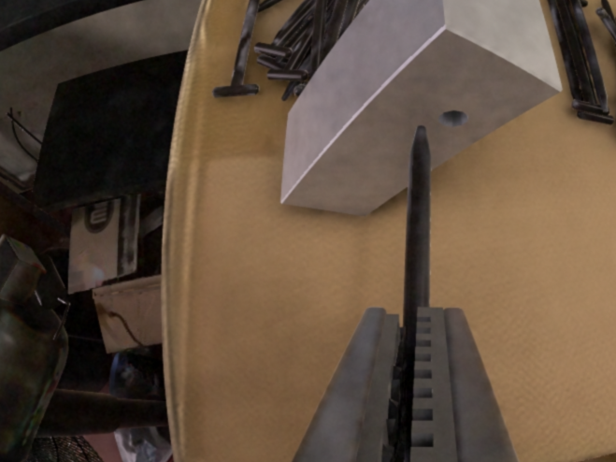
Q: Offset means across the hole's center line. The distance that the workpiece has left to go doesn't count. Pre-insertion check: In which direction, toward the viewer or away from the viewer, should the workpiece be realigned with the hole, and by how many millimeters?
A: Away from the viewer, 3.1 mm
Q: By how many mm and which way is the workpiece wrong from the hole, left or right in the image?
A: 7.4 mm left
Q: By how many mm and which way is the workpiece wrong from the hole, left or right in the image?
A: 7.4 mm left
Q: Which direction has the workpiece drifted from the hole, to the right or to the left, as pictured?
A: It has drifted to the left.
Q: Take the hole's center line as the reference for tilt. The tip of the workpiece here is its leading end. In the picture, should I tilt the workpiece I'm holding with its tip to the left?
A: Yes
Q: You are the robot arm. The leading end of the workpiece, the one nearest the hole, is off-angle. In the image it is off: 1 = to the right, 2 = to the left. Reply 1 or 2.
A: 1
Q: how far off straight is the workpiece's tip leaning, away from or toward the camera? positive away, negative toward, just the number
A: +7.0°
